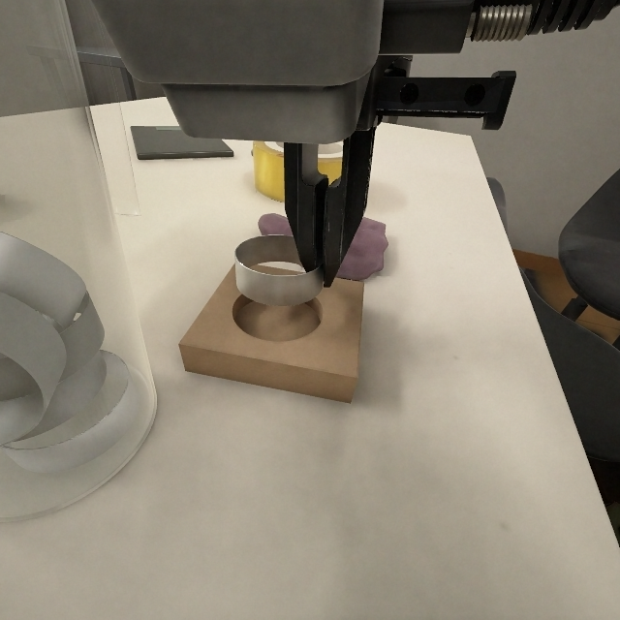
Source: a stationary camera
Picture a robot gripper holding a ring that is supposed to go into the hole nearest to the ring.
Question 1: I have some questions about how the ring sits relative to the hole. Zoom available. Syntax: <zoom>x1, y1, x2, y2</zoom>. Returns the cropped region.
<zoom>200, 220, 360, 380</zoom>
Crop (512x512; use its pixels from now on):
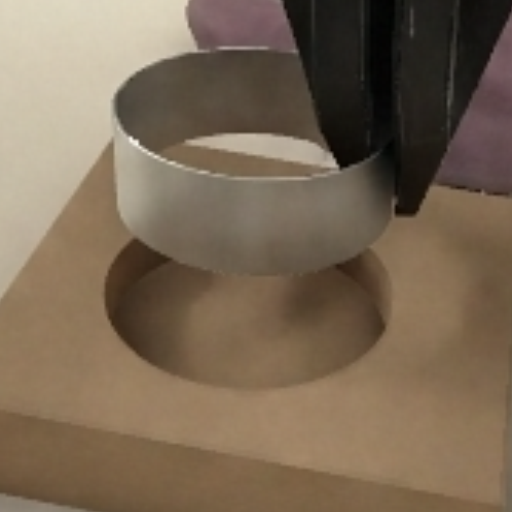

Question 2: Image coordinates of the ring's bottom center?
x=256, y=197

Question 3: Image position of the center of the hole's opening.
x=250, y=286

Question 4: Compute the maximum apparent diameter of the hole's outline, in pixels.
290 px

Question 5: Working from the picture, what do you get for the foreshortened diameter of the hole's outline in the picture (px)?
185 px

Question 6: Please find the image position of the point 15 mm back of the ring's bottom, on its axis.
x=259, y=118

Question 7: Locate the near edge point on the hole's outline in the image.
x=247, y=390

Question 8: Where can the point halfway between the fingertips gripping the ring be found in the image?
x=391, y=208

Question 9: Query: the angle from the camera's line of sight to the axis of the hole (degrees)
50°

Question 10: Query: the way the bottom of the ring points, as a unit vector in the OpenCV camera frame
[-0.08, 0.80, 0.59]

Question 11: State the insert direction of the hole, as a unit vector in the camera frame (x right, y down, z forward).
[-0.08, 0.77, 0.64]

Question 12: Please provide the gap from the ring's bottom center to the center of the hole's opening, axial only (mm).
12.6 mm

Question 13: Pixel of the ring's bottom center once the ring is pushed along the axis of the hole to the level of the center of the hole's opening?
x=254, y=254

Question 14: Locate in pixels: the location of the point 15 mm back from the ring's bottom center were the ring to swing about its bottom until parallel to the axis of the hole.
x=258, y=121

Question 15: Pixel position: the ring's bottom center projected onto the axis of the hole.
x=252, y=228

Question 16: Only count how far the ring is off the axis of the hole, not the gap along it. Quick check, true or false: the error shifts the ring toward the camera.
False

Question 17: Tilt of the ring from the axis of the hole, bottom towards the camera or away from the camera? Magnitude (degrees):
towards, 3°

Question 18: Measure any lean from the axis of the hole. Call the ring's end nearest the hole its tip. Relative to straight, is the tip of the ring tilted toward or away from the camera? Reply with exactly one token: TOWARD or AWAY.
TOWARD

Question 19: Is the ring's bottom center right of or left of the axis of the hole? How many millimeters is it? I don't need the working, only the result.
right, 0.5 mm
